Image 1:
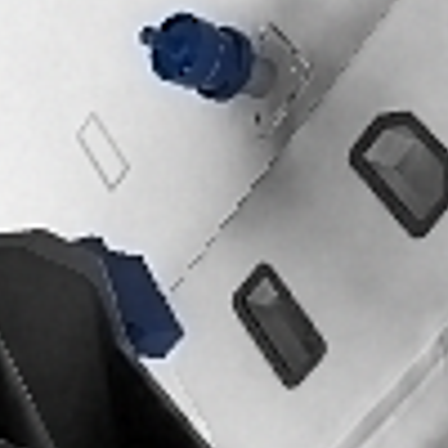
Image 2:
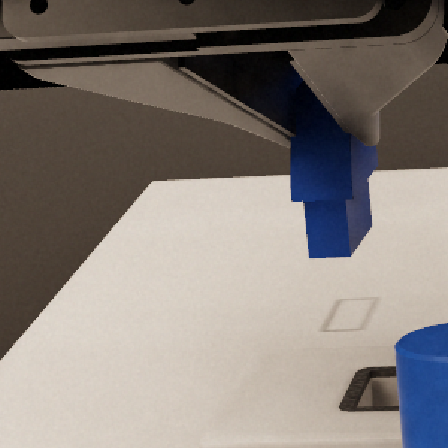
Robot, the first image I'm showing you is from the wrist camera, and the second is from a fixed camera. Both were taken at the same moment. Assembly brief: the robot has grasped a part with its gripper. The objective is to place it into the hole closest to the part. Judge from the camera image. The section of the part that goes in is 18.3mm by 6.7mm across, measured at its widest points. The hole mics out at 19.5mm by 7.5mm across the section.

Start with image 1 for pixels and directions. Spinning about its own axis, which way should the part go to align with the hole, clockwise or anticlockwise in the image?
It should go anticlockwise.

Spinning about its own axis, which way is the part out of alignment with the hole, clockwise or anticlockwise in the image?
It's out clockwise.

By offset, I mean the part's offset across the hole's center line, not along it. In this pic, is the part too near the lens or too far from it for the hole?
Too far
